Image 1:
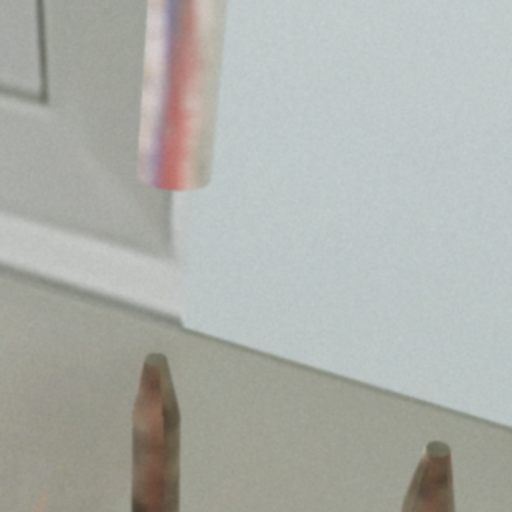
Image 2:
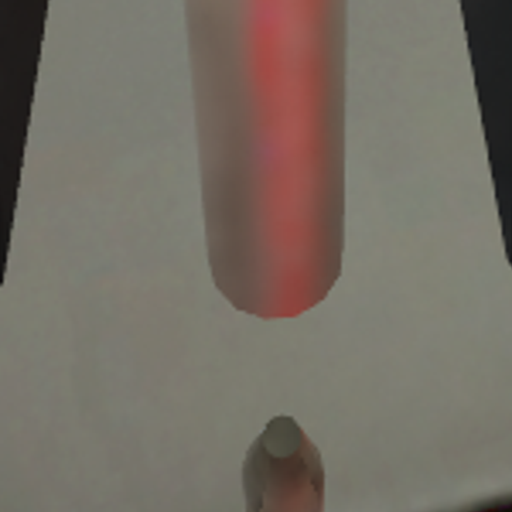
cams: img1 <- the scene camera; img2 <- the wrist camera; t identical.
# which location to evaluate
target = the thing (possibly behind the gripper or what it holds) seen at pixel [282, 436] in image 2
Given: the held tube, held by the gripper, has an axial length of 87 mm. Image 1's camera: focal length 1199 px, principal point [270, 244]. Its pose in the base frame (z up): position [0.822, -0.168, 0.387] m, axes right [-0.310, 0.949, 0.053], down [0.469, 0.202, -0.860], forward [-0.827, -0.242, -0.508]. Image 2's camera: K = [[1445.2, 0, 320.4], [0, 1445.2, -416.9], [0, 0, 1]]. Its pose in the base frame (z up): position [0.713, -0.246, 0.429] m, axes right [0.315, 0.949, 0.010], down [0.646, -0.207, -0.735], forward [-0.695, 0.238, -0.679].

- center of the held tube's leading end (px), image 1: [174, 176]
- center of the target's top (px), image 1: [156, 359]
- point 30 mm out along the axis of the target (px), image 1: [157, 207]
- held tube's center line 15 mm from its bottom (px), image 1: [181, 87]
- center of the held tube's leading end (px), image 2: [275, 251]
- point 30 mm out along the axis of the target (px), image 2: [279, 322]
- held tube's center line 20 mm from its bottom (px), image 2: [270, 121]
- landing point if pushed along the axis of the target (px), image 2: [279, 386]
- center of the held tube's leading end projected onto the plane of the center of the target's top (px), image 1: [172, 346]
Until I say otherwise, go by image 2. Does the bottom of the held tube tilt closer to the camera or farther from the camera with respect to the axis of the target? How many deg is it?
6° closer
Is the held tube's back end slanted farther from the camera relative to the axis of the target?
yes
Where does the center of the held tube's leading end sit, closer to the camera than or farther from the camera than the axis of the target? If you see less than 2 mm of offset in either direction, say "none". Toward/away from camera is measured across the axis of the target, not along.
farther
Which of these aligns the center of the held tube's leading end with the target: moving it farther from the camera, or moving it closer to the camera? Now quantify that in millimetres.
4.6 mm closer
